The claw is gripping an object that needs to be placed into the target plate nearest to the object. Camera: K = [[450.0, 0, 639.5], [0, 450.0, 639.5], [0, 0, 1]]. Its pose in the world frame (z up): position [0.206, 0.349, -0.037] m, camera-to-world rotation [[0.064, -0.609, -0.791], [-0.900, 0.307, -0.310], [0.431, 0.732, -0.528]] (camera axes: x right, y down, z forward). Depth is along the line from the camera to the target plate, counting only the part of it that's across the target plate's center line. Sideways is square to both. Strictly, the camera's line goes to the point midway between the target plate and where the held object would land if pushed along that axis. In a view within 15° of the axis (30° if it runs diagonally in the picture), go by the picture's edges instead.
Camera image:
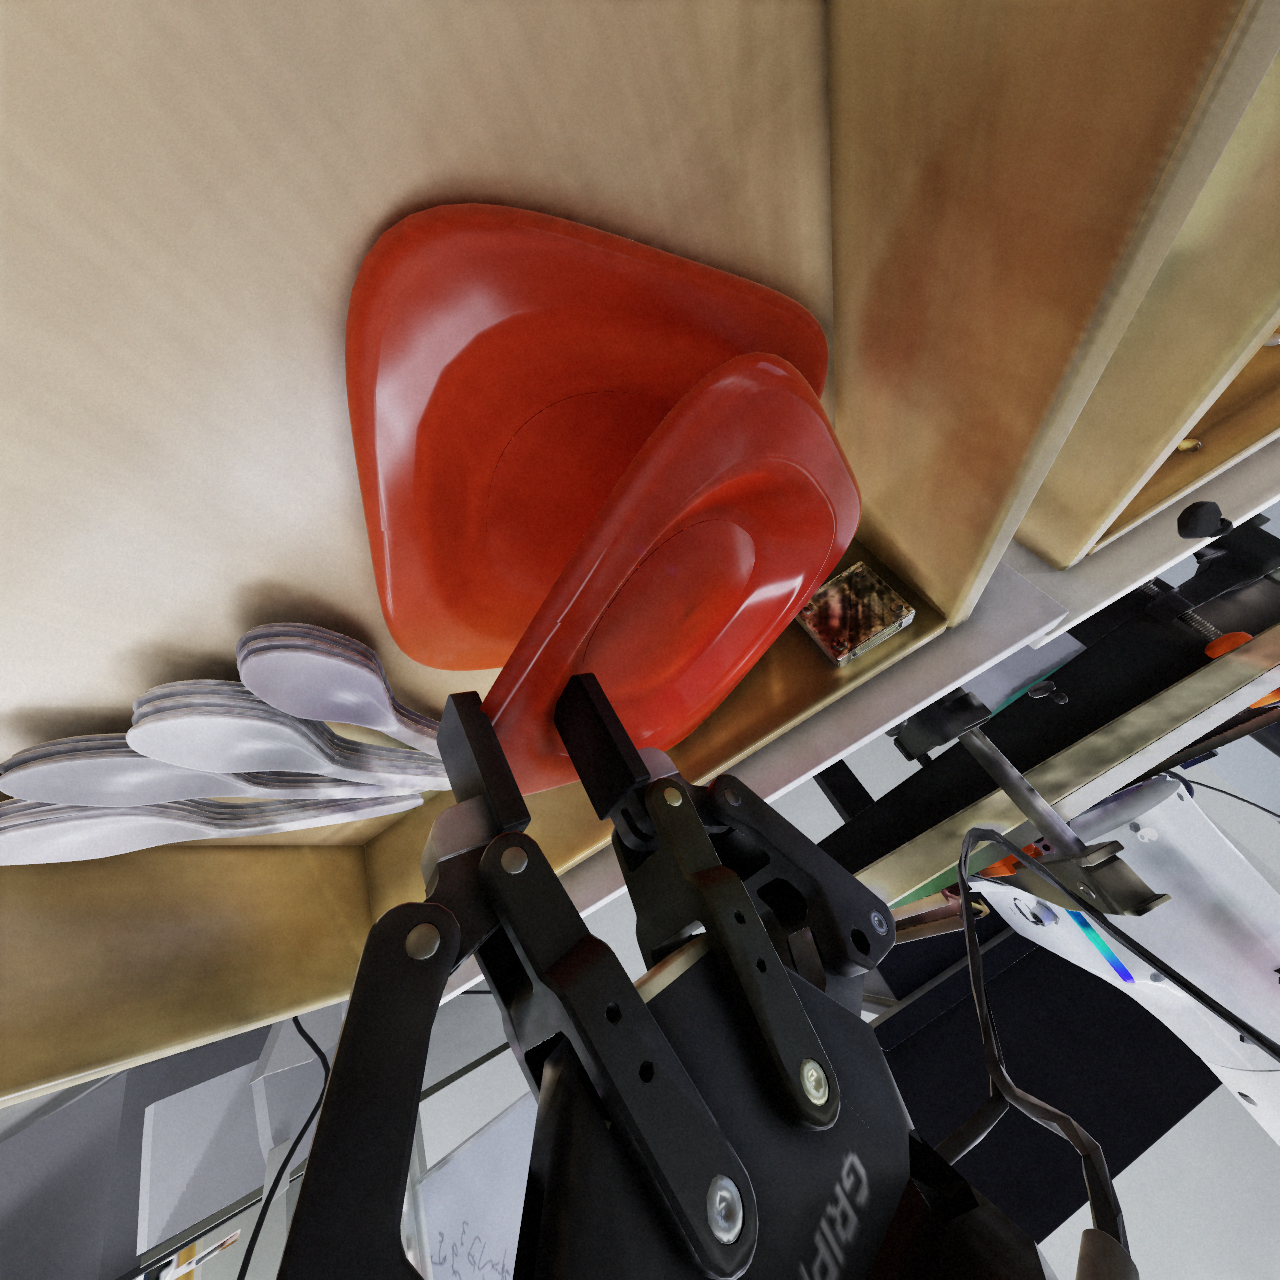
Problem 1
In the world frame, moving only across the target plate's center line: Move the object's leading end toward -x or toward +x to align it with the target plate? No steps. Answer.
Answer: +x
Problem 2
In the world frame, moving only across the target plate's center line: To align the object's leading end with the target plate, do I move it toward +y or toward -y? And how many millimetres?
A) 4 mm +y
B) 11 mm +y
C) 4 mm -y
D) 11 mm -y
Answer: B
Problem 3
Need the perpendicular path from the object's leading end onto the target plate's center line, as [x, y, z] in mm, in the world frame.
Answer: [18.5, 10.9, 0.0]
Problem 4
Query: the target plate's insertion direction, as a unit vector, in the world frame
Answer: [0.00, 0.00, -1.00]
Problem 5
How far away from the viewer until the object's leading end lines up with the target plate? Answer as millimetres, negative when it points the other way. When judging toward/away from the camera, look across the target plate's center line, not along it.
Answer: -21
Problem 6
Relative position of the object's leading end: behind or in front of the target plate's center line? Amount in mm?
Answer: Behind, 21 mm
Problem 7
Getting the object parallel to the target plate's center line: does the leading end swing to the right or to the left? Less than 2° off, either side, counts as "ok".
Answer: Right
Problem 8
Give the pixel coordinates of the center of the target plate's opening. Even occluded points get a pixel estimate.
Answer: [611, 526]
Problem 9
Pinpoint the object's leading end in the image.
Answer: [674, 614]
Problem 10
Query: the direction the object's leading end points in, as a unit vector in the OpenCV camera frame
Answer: [-0.61, -0.64, 0.46]
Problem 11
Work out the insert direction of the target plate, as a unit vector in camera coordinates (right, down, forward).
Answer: [-0.43, -0.73, 0.53]
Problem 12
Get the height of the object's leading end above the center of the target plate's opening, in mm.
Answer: 35 mm
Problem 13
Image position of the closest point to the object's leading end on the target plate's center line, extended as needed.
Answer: [652, 587]
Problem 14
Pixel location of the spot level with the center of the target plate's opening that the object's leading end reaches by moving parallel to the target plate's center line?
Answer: [634, 556]
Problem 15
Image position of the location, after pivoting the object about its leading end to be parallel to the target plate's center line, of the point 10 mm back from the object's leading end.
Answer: [686, 634]
